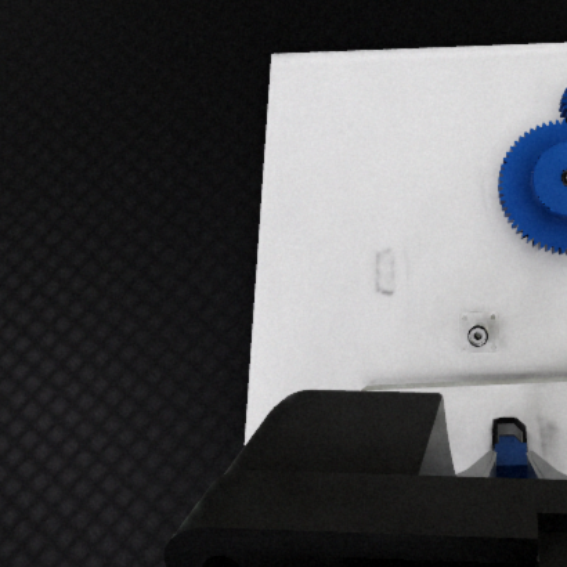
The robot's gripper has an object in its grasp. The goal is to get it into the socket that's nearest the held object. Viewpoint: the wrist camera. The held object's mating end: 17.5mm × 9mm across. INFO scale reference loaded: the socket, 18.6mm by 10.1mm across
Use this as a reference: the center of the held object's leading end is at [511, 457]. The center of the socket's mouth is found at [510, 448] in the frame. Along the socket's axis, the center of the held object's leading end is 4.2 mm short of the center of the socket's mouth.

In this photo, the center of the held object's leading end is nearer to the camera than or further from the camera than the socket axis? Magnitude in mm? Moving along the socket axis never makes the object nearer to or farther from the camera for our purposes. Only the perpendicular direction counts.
Further, 2.0 mm
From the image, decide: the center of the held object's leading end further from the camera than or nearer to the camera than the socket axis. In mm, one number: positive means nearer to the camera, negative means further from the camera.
-2.0
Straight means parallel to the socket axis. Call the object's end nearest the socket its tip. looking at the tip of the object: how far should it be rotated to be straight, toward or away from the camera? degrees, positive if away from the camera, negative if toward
+6°
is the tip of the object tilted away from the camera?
no
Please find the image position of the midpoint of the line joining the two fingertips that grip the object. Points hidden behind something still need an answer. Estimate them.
[509, 461]
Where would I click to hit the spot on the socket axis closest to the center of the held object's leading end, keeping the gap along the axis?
[510, 452]
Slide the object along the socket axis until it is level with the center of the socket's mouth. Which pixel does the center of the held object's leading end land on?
[510, 453]
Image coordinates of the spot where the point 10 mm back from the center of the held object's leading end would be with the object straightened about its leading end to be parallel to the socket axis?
[512, 469]
